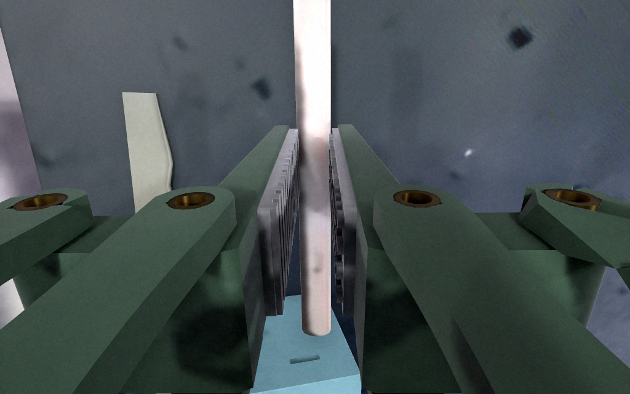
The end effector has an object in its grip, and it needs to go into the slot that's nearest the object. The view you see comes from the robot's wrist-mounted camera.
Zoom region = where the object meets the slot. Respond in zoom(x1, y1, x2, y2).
zoom(240, 230, 400, 390)
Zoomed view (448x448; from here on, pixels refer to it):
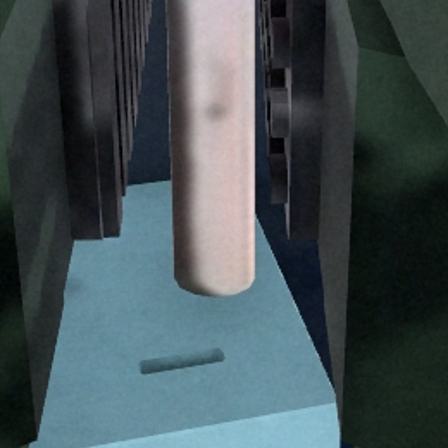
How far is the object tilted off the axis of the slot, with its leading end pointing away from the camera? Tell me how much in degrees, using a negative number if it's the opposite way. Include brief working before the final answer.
If it were straight, the object would be seen about 52° from end-on
It's seen about 53° from end-on
Its tail end leans 53 - 52 = 1° away from the camera, so its leading end points towards the camera
Final answer: -1
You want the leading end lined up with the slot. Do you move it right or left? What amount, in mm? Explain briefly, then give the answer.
Leading end at (214, 294), slot at (181, 361)
Gap along the axis ≈ 12.9 mm
Pushed straight in, it lands at (215, 369)
Its miss has a component of 33.5 px right
Scale that way ≈ 6.85 px/mm
Offset = 33.5 / 6.85 = 4.9 mm
Final answer: Left, 4.9 mm
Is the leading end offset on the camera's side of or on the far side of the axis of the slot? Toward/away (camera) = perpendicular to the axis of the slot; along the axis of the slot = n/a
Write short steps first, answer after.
Leading end at (214, 294), slot at (181, 361)
Gap along the axis ≈ 12.9 mm
Pushed straight in, it lands at (215, 369)
Its miss has a component of 9.6 px towards the camera
Scale that way ≈ 4.99 px/mm
Offset = 9.6 / 4.99 = 1.9 mm
Final answer: Camera's side
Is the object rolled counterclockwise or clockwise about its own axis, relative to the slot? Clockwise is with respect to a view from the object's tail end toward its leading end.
Clockwise
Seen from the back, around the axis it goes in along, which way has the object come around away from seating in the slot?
Clockwise
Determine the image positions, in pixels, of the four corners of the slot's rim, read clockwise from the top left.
(137, 361), (221, 347), (226, 360), (140, 375)
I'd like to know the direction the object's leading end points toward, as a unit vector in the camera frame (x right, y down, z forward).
[0.01, 0.96, 0.28]
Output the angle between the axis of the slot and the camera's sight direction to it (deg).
49°
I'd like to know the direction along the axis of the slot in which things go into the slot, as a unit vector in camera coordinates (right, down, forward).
[0.01, 0.95, 0.30]
